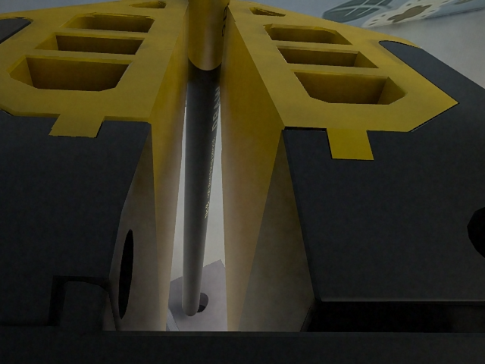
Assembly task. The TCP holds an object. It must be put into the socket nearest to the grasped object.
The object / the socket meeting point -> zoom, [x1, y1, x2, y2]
[130, 260, 230, 360]
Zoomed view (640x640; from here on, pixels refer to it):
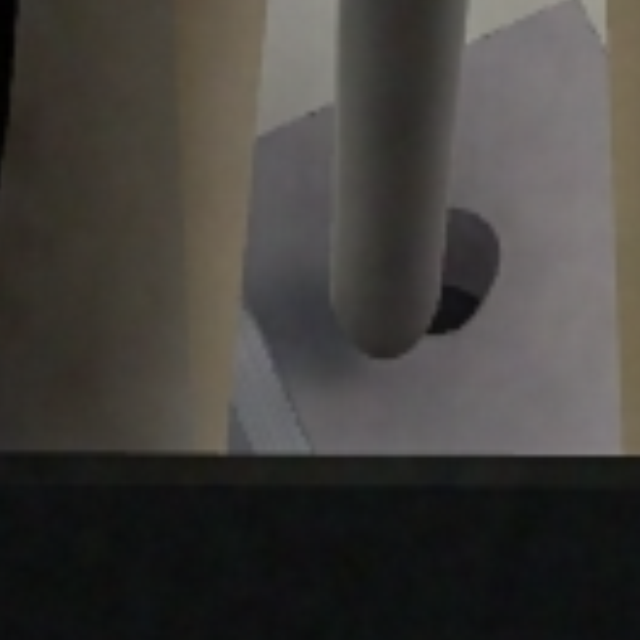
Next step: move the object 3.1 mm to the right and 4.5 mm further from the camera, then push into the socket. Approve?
Yes. It's already straight, so go ahead.
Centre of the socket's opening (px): (433, 266)
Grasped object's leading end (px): (385, 304)
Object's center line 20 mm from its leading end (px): (391, 200)
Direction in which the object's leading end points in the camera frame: [-0.10, 0.53, 0.84]
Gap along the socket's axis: 4.9 mm
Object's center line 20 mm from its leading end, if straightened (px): (389, 201)
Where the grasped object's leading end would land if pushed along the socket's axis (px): (384, 327)
